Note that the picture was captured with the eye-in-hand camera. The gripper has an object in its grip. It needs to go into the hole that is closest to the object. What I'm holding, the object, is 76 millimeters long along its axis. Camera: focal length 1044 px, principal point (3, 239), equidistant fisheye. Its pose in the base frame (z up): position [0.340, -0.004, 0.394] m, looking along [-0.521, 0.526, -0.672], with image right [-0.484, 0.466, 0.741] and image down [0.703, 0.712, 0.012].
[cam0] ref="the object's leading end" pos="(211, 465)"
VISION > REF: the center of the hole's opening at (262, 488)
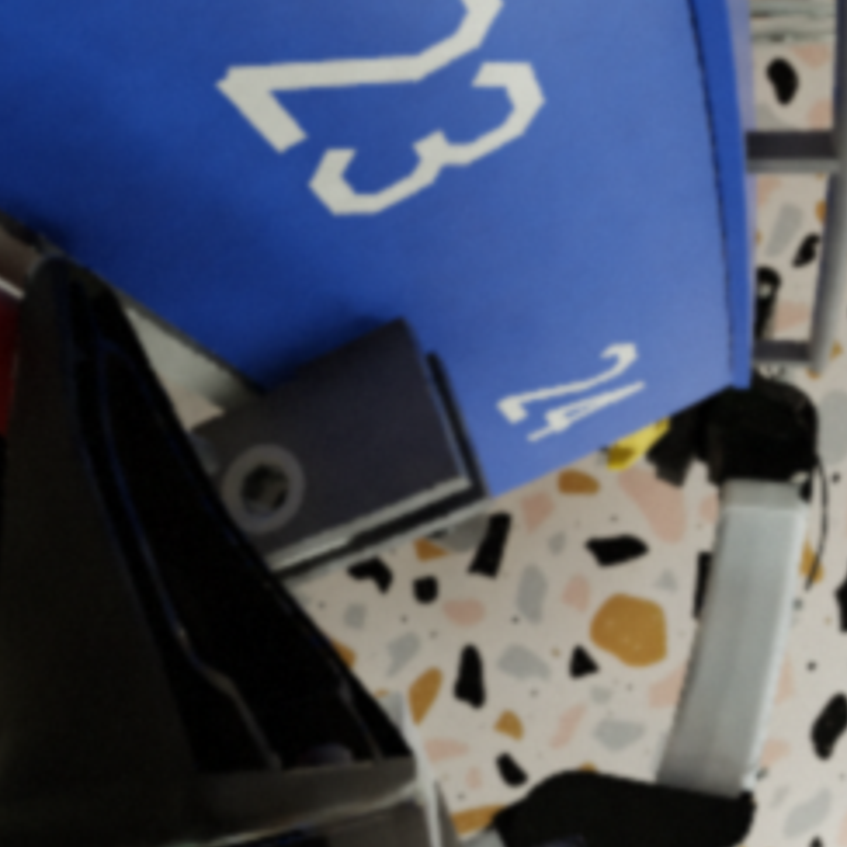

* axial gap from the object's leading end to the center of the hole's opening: 6.2 mm

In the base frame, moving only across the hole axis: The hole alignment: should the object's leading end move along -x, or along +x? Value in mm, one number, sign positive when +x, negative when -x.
+1.6

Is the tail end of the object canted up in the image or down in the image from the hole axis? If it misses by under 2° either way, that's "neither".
neither

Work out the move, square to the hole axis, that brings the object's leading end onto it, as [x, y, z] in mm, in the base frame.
[1.6, 0.7, 7.8]

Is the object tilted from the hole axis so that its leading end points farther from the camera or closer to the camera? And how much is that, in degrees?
farther, 1°
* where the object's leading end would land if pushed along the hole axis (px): (226, 473)

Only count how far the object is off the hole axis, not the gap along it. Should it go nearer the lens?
Yes

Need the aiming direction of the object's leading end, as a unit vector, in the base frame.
[-0.39, 0.92, -0.02]
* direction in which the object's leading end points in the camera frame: [0.60, 0.38, 0.70]
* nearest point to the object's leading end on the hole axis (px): (247, 481)

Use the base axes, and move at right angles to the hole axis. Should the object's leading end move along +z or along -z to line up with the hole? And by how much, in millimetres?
+z, 7.8 mm
